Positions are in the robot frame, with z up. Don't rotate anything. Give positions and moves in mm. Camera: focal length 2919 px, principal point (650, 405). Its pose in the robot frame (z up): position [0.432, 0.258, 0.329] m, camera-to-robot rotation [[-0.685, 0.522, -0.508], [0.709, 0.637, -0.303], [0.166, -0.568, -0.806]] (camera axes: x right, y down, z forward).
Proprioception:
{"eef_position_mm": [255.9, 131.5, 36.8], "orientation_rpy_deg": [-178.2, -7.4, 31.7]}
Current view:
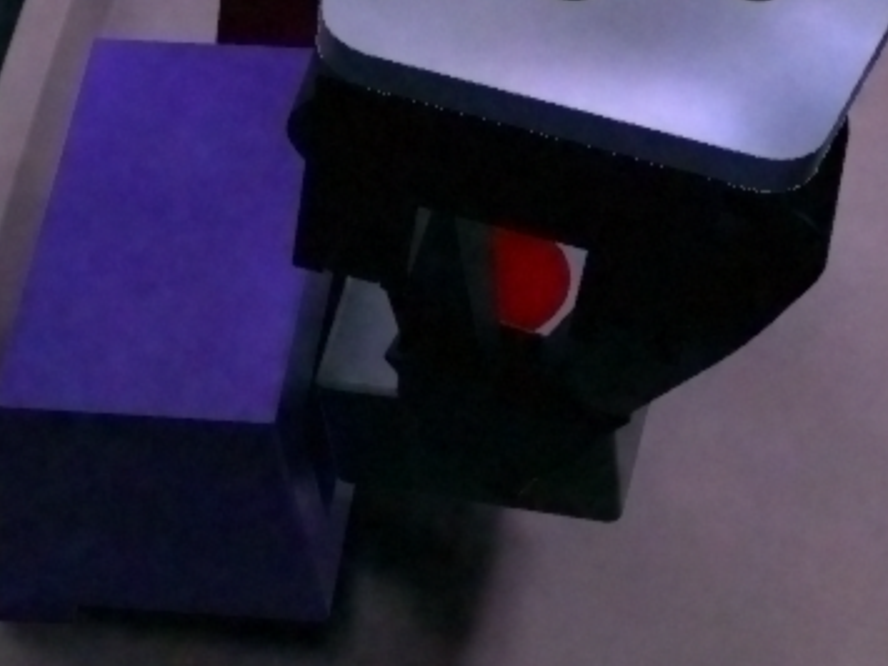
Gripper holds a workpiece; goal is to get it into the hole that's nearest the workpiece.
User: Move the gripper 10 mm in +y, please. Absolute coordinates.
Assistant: [255.9, 141.5, 36.8]
